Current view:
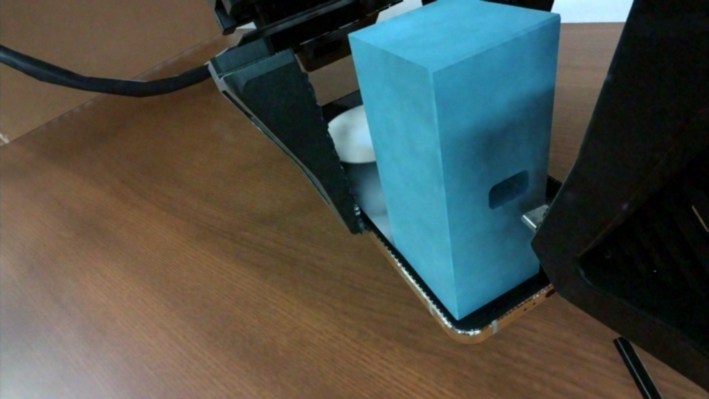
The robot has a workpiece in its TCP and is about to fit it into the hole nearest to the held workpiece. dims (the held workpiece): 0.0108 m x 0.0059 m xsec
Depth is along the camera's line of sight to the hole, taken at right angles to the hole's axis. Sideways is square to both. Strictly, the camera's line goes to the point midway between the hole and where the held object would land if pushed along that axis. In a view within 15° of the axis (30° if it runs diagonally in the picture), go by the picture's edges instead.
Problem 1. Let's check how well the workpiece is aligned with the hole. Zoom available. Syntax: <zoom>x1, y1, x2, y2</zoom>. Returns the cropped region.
<zoom>470, 130, 580, 240</zoom>
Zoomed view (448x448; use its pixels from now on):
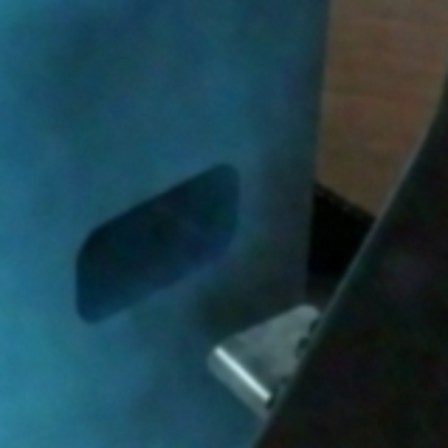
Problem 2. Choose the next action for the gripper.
Swing the workpiece's tail end 7.3 degrees toward the top of the picture and 9.7 degrees nearer to the camera, pivoting on its leading end. Roll it 10.0 degrees anticlockwise, as seen from its tail end. Shift the workpiece 1.1 mm toward the top of the picture and 1.7 mm nearer to the camera. Then slide it straight in.
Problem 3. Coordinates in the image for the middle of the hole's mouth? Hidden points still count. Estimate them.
[158, 244]
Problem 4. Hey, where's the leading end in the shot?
[257, 334]
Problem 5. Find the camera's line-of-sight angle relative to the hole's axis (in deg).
54.8 degrees
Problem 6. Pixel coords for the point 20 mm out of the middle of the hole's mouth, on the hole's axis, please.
[431, 424]
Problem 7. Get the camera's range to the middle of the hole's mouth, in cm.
10.9 cm
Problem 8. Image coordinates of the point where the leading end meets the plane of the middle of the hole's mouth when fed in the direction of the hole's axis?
[160, 268]
